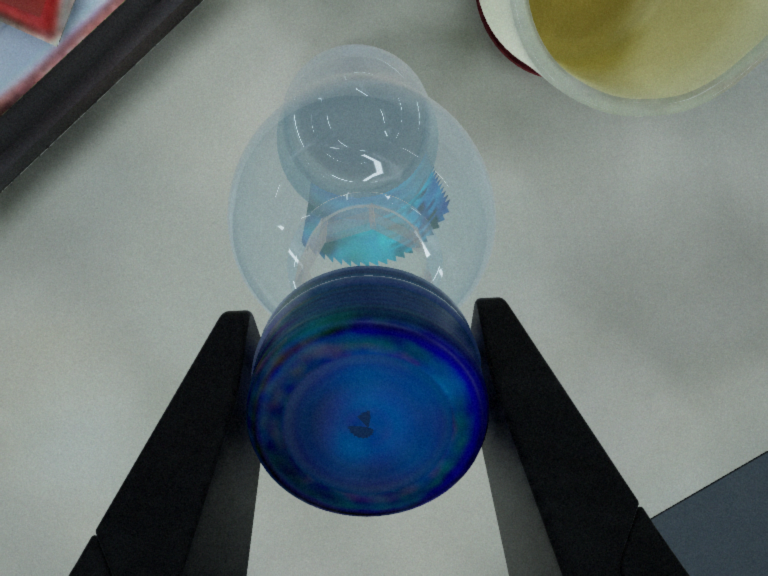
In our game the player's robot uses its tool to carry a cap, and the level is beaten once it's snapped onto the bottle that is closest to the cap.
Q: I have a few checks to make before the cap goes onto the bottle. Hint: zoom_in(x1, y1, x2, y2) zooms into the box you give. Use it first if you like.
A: zoom_in(150, 50, 620, 520)
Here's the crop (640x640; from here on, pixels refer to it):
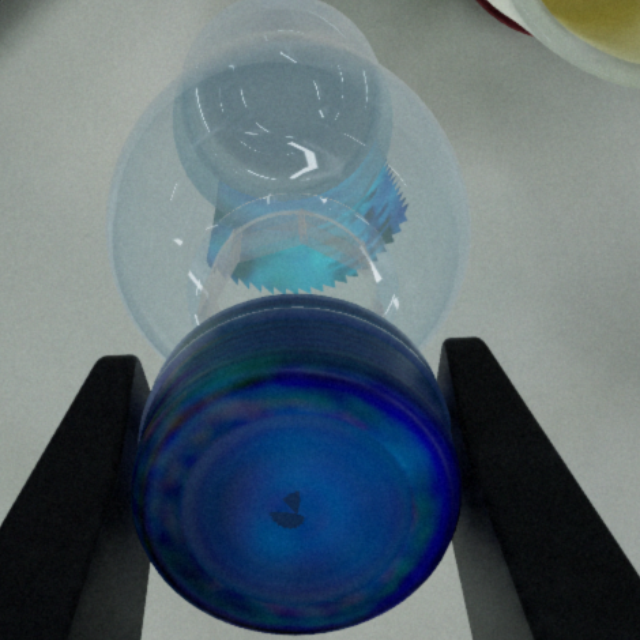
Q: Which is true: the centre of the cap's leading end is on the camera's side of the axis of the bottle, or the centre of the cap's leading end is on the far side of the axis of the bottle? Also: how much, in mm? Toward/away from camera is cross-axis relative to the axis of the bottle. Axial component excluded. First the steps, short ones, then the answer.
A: Leading end at [296, 427], bottle at [294, 326]
Gap along the axis ≈ 31.3 mm
Pushed straight on, it lands at [290, 314]
Its miss has a component of 12.3 px towards the camera
Scale that way ≈ 6.45 px/mm
Offset = 12.3 / 6.45 = 1.9 mm
Answer: Camera's side, 1.9 mm
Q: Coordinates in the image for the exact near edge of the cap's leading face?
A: [288, 291]
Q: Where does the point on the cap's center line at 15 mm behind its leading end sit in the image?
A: [297, 510]
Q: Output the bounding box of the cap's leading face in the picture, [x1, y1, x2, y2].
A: [148, 291, 443, 546]
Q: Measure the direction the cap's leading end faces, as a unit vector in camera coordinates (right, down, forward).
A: [-0.03, -0.41, 0.91]
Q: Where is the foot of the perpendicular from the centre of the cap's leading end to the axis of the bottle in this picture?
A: [300, 442]
